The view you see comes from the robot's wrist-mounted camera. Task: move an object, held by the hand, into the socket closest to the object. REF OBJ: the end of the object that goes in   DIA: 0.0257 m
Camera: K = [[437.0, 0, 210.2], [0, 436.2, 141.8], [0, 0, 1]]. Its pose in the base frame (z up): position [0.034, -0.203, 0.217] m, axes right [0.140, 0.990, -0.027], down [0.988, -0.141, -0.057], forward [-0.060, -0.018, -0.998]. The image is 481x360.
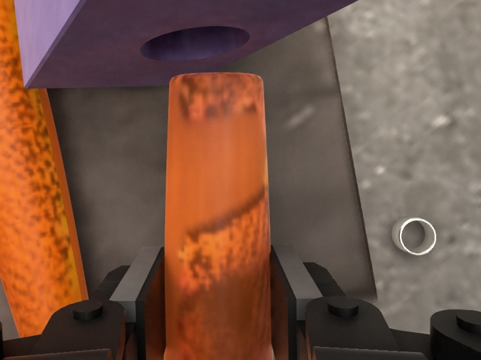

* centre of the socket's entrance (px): [195, 45]
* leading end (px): [216, 75]
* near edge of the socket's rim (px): [191, 27]
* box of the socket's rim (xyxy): [139, 26, 250, 61]
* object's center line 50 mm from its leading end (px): [217, 275]
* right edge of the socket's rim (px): [250, 37]
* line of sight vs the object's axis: 86°
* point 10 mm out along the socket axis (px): [200, 84]
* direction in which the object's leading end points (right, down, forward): [-0.01, -1.00, -0.08]

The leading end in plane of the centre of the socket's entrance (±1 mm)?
no
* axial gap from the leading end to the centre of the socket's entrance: 8.8 mm
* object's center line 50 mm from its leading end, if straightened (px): [245, 283]
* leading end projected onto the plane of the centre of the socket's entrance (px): [211, 40]

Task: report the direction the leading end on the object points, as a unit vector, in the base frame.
[-0.98, 0.13, 0.14]

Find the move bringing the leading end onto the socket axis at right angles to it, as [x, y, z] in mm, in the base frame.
[0.0, -4.1, -2.5]

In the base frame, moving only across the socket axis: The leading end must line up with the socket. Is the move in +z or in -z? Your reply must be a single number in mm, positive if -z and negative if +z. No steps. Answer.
+2.5

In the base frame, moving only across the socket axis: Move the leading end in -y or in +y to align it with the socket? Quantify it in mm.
-y, 4.1 mm

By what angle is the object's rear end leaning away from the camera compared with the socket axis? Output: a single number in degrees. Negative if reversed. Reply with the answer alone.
+8

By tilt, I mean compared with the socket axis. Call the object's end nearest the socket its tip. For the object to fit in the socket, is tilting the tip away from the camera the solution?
Yes

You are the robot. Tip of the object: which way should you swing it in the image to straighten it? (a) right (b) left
b
